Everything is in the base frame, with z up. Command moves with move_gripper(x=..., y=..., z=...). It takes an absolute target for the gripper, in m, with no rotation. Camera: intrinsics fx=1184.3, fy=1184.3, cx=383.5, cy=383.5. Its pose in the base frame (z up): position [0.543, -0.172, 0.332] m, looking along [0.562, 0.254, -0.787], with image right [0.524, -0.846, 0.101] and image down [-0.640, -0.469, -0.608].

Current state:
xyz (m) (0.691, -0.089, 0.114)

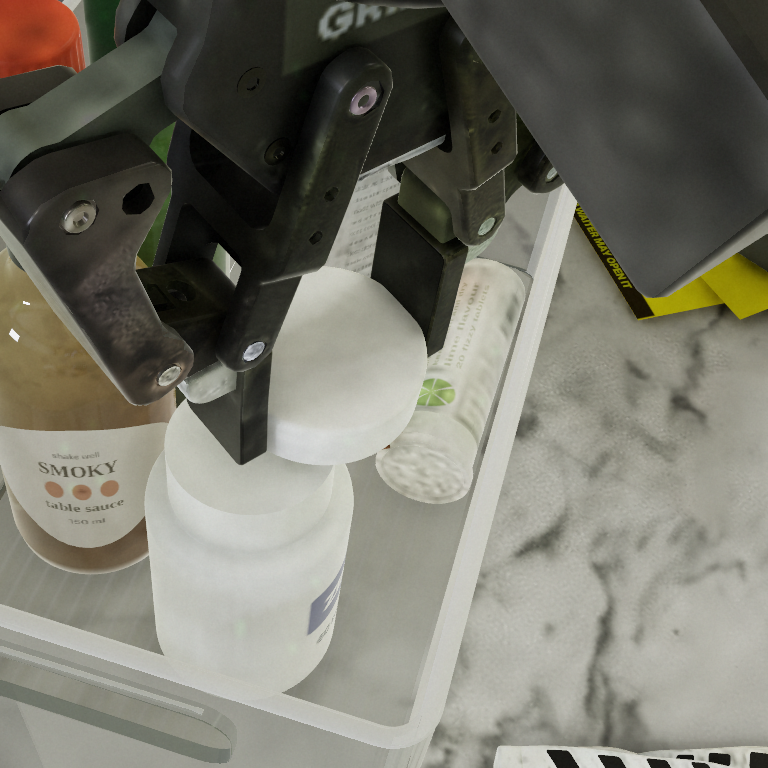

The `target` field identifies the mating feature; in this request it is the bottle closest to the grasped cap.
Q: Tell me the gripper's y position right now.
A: -0.089 m
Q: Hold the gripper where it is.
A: move_gripper(x=0.691, y=-0.089, z=0.114)
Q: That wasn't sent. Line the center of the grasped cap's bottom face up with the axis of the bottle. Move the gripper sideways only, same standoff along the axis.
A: move_gripper(x=0.676, y=-0.081, z=0.114)
